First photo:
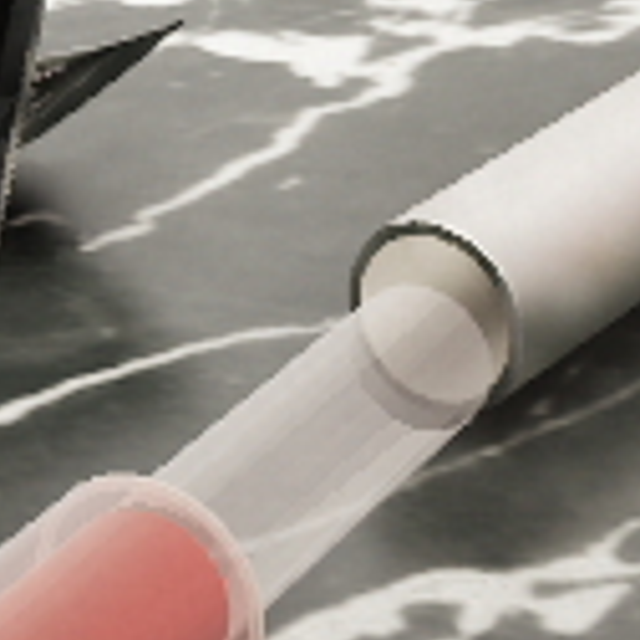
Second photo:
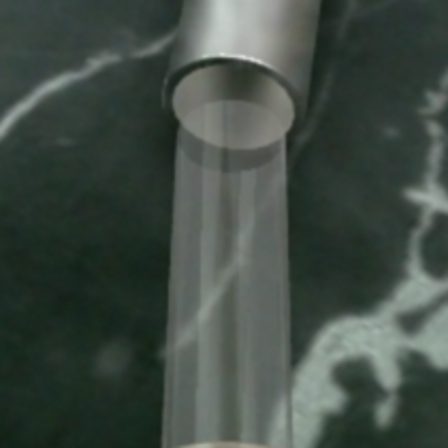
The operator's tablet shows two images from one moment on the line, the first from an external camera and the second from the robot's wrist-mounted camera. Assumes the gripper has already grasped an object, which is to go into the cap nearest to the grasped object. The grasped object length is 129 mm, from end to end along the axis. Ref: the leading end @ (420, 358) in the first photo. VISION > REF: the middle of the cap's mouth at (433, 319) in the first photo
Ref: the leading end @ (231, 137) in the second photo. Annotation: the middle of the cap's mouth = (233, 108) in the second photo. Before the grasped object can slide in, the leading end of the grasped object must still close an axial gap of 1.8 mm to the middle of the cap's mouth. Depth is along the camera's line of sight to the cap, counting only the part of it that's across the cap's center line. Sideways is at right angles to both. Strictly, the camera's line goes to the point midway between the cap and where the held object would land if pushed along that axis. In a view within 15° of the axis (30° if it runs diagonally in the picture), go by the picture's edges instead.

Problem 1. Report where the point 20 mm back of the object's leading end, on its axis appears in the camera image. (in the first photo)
(283, 478)
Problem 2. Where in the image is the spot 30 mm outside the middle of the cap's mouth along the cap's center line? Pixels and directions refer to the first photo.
(168, 492)
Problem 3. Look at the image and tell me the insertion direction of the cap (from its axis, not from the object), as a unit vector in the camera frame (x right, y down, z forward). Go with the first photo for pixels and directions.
[0.57, -0.41, 0.71]
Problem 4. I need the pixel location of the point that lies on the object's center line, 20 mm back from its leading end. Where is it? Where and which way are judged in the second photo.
(228, 309)
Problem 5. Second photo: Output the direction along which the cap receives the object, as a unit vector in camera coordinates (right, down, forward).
[0.13, -0.75, 0.65]
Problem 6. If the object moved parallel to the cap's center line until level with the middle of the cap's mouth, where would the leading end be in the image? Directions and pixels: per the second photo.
(233, 123)
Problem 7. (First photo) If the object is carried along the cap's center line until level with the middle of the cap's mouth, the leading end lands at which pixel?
(435, 348)
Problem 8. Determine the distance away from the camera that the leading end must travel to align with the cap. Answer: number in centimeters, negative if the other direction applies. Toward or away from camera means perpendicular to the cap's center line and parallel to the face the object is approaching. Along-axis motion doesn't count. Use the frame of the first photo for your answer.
-0.1
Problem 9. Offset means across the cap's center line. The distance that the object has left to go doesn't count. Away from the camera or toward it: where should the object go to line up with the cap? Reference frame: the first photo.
Toward it
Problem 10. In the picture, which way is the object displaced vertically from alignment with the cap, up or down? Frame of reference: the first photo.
Down
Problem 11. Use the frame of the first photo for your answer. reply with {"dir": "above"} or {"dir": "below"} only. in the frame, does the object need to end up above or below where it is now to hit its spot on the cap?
{"dir": "above"}
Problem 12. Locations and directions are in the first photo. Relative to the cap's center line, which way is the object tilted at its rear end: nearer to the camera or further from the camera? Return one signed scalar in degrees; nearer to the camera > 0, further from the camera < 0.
6
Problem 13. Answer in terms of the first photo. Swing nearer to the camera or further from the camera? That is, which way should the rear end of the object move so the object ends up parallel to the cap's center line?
further
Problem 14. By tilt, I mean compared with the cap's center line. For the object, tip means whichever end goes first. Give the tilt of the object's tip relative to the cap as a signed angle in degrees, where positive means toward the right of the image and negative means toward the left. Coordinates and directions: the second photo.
-7°
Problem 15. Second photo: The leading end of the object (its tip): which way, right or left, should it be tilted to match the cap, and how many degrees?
Right, 7°
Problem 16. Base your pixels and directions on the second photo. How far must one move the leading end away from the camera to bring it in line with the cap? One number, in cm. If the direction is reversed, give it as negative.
-0.2
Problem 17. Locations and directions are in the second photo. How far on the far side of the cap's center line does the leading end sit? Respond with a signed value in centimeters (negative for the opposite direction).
0.2
